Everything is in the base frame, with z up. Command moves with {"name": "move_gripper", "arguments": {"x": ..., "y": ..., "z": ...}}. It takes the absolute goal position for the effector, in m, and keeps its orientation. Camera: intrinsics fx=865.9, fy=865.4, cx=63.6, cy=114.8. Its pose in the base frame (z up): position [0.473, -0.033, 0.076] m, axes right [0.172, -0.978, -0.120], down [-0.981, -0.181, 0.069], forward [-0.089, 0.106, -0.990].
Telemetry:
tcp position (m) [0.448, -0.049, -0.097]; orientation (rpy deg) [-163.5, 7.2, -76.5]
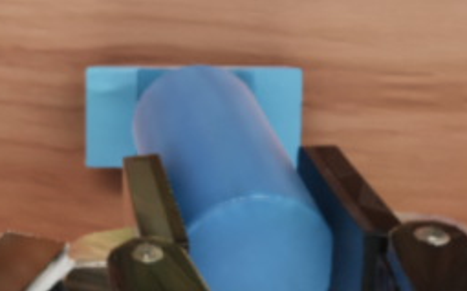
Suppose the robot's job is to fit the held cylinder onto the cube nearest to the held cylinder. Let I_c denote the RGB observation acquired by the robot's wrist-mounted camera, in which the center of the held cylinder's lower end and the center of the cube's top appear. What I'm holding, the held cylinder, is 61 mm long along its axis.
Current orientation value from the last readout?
[-163.5, 7.2, -76.5]
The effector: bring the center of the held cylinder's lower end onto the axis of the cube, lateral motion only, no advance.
{"name": "move_gripper", "arguments": {"x": 0.445, "y": -0.050, "z": -0.097}}
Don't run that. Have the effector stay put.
{"name": "move_gripper", "arguments": {"x": 0.448, "y": -0.049, "z": -0.097}}
